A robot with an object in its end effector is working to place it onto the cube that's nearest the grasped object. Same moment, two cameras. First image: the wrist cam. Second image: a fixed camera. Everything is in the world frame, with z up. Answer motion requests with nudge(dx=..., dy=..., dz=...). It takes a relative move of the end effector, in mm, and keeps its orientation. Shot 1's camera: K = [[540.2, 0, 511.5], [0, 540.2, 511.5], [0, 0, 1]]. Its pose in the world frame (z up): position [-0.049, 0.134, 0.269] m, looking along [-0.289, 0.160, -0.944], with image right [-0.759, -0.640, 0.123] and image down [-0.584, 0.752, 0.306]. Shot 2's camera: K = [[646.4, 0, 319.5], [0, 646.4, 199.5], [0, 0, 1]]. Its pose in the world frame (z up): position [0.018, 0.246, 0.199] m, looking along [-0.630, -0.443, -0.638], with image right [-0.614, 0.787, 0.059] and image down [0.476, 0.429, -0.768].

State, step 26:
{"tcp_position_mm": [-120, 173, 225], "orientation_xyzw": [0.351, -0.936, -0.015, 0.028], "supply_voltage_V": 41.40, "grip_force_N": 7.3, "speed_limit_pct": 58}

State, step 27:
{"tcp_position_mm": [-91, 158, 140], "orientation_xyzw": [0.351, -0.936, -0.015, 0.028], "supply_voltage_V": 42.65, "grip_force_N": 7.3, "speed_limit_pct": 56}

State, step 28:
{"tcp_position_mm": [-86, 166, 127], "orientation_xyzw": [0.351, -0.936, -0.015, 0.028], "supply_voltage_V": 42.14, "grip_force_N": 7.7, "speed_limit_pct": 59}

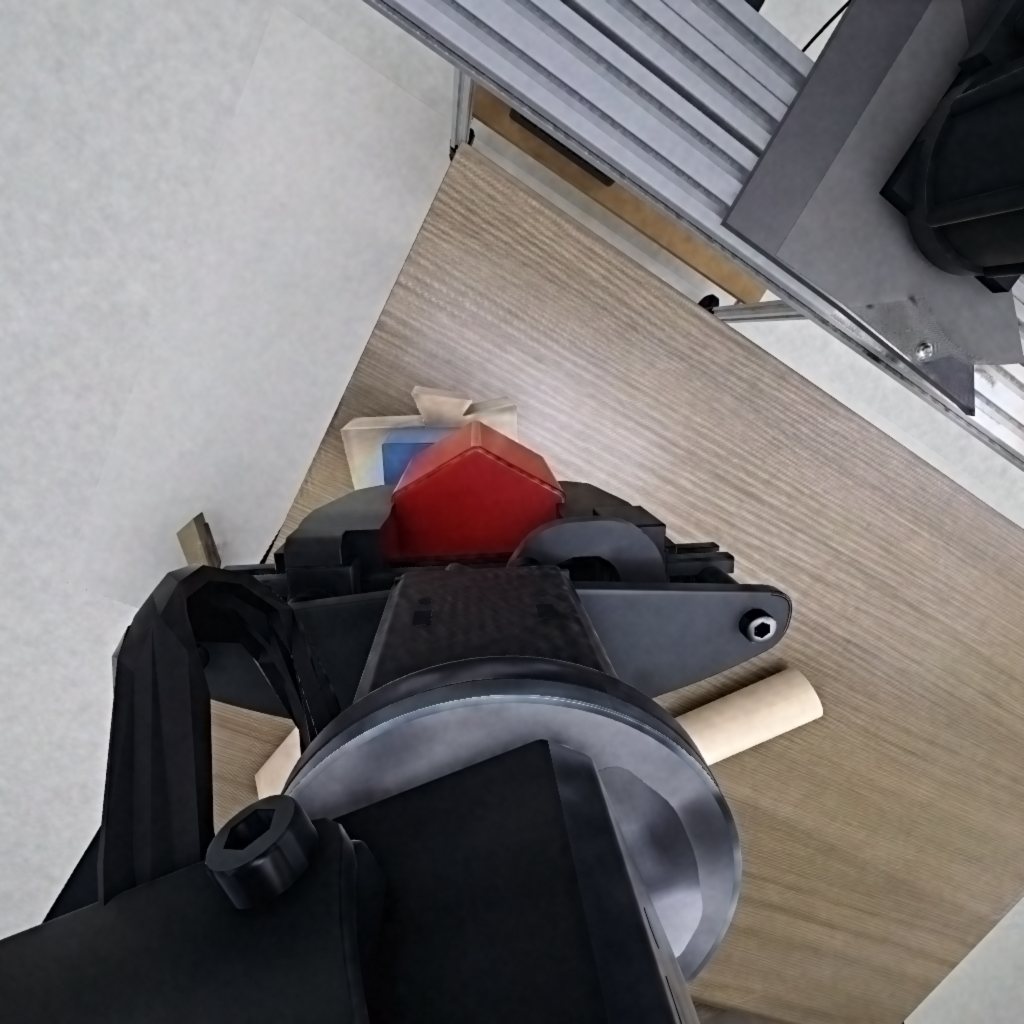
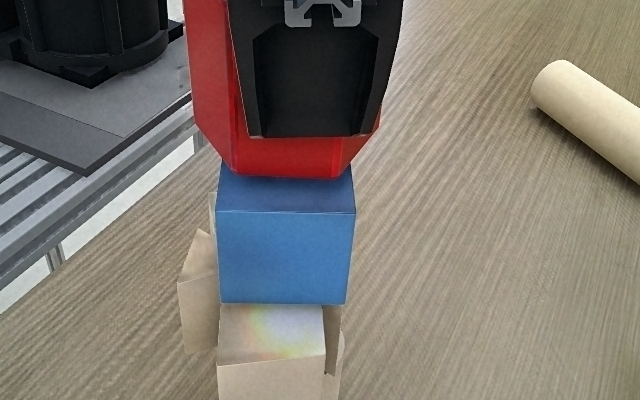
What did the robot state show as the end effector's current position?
[-86, 166, 127]
